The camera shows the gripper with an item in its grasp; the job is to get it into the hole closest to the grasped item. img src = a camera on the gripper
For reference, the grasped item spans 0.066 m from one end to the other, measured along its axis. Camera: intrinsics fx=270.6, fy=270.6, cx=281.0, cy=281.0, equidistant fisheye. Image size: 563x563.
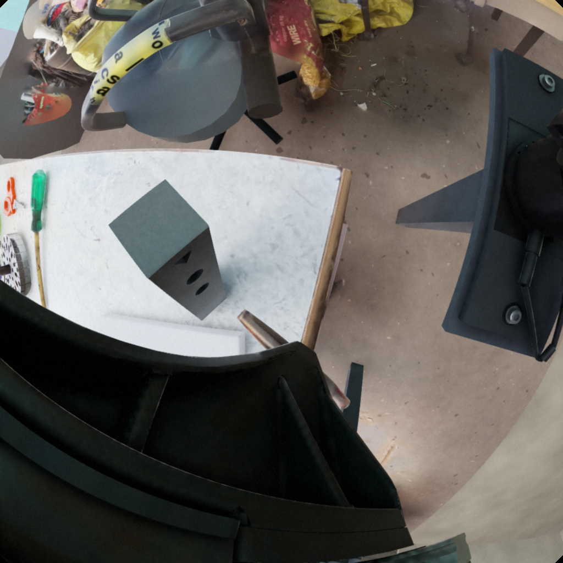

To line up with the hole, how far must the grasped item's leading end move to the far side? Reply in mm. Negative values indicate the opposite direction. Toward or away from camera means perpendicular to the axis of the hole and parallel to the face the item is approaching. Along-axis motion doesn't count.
2

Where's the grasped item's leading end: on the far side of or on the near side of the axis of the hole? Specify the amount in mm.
near side, 2 mm

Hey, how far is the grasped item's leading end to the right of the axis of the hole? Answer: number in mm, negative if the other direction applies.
4

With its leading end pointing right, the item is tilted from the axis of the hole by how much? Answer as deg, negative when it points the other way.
-4.1

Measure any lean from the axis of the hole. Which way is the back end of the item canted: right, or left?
It's canted right.

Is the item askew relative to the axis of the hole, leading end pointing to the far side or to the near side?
near side
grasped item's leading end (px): (240, 313)
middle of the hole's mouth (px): (195, 276)
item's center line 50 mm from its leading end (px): (324, 386)
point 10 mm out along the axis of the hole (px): (209, 293)
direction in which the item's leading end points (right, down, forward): [-0.73, -0.68, -0.06]
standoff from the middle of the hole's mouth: 26 mm
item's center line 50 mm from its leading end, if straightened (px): (322, 395)
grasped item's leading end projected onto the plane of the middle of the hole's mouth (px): (200, 269)
